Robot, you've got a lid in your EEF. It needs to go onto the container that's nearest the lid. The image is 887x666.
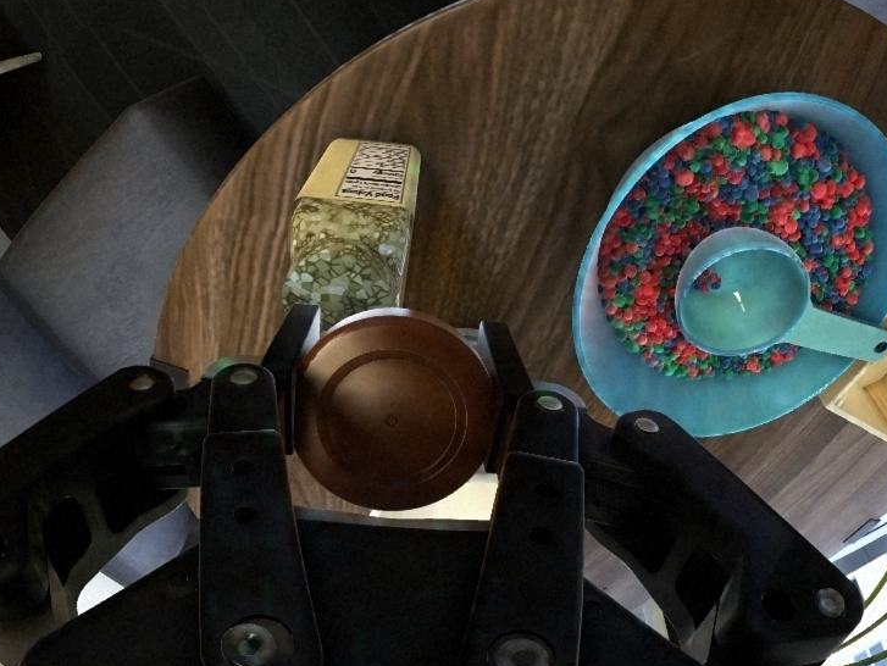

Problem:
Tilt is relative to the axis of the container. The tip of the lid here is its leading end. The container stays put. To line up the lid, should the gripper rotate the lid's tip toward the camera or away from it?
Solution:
Rotate the tip 26° toward the camera.
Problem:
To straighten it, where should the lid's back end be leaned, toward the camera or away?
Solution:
It should be leaned away from the camera.
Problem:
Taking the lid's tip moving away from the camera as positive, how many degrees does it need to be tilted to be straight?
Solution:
-26°
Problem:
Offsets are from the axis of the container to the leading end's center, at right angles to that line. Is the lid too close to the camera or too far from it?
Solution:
Too close
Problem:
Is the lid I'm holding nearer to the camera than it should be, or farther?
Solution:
It's nearer than it should be.
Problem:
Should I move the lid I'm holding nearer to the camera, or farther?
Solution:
I should move it farther.
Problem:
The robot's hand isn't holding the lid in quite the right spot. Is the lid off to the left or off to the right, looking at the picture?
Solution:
It's off to the right.
